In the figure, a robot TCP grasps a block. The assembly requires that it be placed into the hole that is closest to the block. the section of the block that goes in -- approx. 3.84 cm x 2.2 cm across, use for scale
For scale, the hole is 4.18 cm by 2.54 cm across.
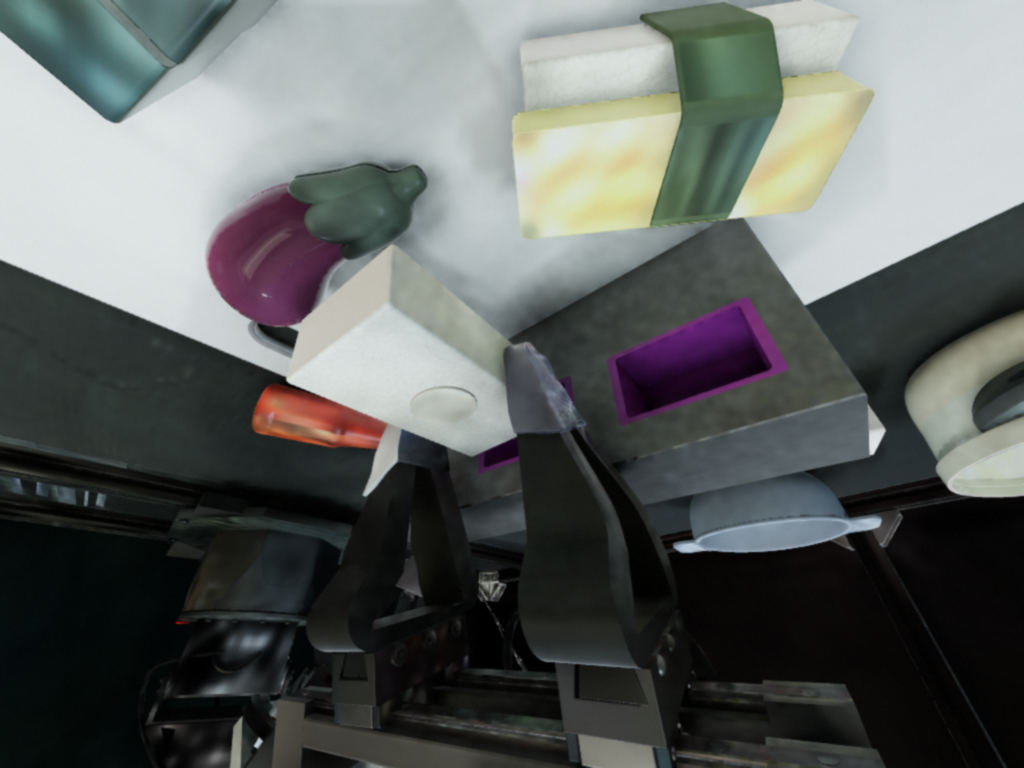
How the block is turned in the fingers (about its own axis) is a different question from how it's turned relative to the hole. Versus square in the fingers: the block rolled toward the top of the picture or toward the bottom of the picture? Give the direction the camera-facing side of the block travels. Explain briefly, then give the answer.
Across its leading end, its midline runs from (469, 433) to (550, 393)
Square in the fingers, that would run from (469, 428) to (551, 398)
So it's rolled about 6° toward the top of the picture
Answer: Up
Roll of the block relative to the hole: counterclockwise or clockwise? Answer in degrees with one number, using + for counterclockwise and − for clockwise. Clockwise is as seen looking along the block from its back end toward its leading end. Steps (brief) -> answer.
Across its leading end, its midline runs from (469, 433) to (550, 393)
Matched to the hole, that would run from (469, 428) to (551, 398)
So it's rolled about 6° counterclockwise
Answer: 6
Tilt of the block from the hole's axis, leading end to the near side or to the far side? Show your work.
Leading end at (507, 414)
50 mm back along its center line: (406, 354)
If it were straight, that would be at (401, 345)
The difference has a component of 8.1 px to the near side
At about 1.36 px/mm, that's 8.1 / 1.36 = 6.0 mm
Its back end leans asin(6.0 / 50) = 7° that way, so its leading end points to the far side
Answer: Far side
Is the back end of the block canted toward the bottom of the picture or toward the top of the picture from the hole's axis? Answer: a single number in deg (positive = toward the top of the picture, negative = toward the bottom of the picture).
-1
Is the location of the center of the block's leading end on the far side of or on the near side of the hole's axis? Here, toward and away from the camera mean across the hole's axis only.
Near side
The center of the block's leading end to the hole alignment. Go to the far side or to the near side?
Far side
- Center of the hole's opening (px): (523, 425)
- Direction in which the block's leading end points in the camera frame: [0.57, 0.40, 0.72]
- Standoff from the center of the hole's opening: 11.6 mm
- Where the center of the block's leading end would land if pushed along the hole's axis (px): (525, 426)
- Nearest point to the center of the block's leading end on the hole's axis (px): (505, 413)
